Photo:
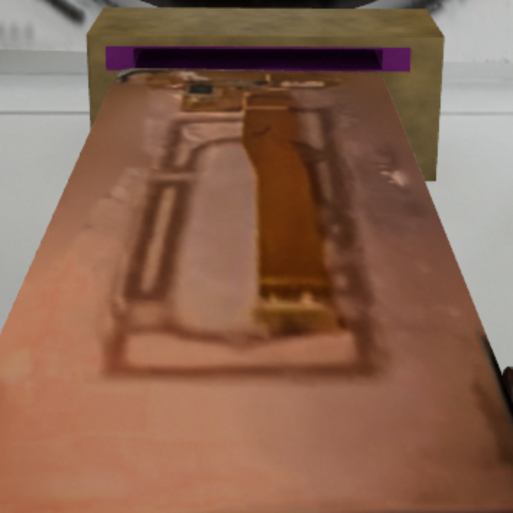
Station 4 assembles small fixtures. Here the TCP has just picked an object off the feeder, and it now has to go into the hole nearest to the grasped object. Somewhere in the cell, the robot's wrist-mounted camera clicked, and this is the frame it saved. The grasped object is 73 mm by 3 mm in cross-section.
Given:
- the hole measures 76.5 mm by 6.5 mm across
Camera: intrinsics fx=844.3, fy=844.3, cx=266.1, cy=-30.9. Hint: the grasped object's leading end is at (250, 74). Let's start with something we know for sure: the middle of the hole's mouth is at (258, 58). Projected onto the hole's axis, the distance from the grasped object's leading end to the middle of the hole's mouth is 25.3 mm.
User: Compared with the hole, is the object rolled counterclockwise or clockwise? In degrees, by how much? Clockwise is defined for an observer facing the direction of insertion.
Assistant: Clockwise, 1 deg
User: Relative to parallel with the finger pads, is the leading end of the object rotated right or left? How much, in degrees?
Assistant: Right, 1 deg
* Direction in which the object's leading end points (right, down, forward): [-0.01, -0.24, 0.97]
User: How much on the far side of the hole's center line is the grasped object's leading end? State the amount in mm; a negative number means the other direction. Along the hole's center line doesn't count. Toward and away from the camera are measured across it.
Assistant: -4.4
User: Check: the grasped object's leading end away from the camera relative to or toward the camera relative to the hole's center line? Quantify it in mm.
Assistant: Toward, 4.4 mm
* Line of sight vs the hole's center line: 20 deg
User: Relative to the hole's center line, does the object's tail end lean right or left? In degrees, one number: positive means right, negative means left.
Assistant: 0
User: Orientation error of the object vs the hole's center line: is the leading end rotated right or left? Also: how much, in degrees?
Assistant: 0 deg
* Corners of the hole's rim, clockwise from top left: (133, 48), (382, 49), (382, 69), (134, 68)
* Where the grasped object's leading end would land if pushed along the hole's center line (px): (251, 45)
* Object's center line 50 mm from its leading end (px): (248, 157)
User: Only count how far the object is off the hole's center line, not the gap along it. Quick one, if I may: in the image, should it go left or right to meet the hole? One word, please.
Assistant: right
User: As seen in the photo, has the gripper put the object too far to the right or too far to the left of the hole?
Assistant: It has put it too far to the left.
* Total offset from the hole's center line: 4.9 mm
